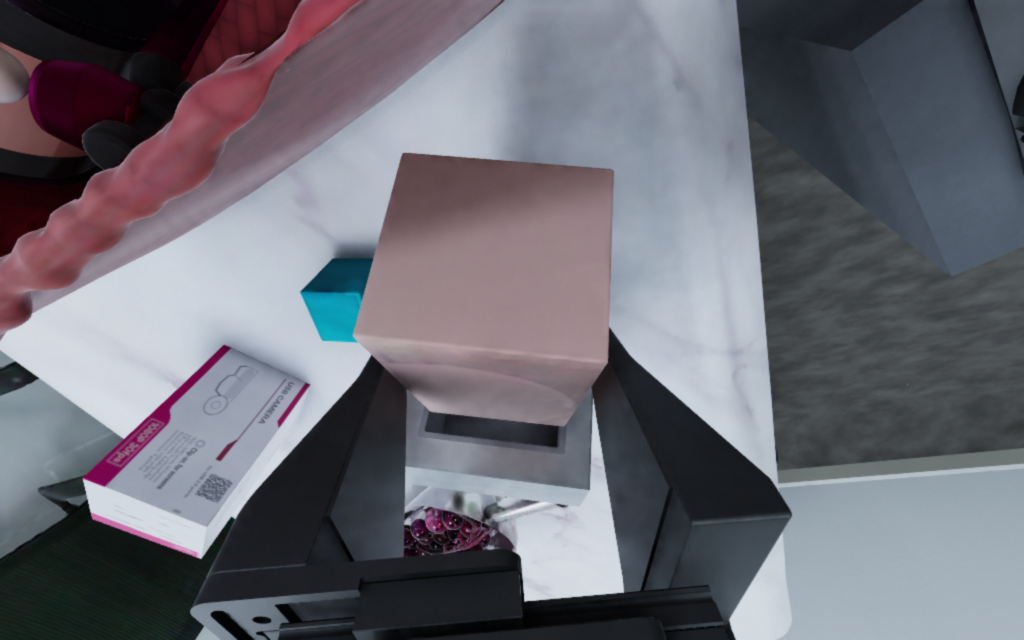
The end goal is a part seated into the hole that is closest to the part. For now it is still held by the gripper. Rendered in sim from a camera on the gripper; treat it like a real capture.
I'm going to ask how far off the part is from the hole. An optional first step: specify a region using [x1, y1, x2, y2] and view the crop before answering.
[300, 40, 770, 510]
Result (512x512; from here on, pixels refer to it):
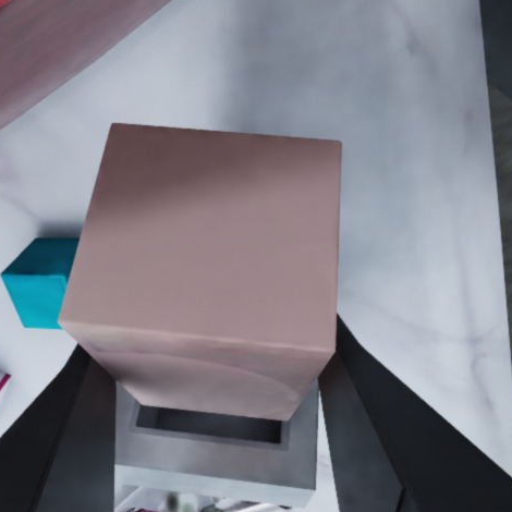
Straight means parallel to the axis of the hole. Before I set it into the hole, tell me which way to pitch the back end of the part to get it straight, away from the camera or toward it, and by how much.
Away from the camera by 9°
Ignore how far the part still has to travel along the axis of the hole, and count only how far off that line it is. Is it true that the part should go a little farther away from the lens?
No
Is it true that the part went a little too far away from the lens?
Yes
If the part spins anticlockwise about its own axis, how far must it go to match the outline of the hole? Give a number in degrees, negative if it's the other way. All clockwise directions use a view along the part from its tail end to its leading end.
-1
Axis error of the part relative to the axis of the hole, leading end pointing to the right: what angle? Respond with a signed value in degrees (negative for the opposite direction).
-1
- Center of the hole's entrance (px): x=217, y=370
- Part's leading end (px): x=222, y=346
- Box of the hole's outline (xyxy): [135, 309, 291, 444]
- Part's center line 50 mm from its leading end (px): x=218, y=302
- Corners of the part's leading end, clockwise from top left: x=164, y=280, x=296, y=293, x=288, y=421, x=141, y=405
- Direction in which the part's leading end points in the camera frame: [0.01, 0.38, 0.93]
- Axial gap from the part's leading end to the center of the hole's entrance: 12.7 mm
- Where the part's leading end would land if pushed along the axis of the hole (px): x=224, y=359
